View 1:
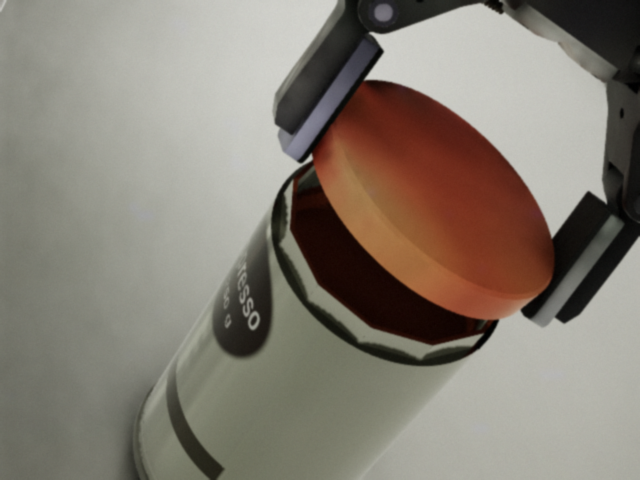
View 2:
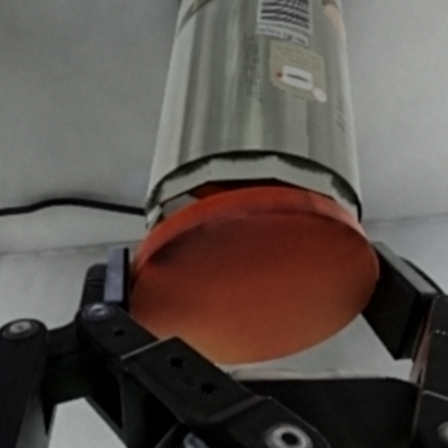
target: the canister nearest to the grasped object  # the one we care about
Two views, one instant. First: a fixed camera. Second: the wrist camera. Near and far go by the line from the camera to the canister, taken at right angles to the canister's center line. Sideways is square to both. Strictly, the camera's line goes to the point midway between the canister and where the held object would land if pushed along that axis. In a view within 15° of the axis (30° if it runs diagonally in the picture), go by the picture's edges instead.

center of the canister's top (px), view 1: [403, 237]
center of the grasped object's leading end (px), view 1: [424, 207]
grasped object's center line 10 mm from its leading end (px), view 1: [447, 184]
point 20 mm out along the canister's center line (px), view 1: [435, 195]
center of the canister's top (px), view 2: [247, 244]
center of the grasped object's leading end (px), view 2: [244, 278]
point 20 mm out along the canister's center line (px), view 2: [244, 296]
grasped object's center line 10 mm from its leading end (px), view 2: [250, 302]
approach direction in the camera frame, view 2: [0.14, -0.87, 0.48]
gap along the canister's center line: 1.36 cm
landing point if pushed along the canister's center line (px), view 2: [246, 243]
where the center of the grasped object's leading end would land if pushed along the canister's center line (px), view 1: [402, 236]
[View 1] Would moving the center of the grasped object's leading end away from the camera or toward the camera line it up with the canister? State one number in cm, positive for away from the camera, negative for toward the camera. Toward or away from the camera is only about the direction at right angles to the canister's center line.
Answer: -0.04
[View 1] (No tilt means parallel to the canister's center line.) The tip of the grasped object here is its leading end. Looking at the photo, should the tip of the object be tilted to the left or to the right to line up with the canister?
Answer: To the right.
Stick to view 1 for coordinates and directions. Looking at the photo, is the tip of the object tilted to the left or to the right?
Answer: To the left.
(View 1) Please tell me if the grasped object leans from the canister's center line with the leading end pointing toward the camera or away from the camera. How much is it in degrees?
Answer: toward, 14.7°
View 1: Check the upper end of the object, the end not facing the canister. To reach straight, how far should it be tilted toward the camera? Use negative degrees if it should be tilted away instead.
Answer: 14.7°
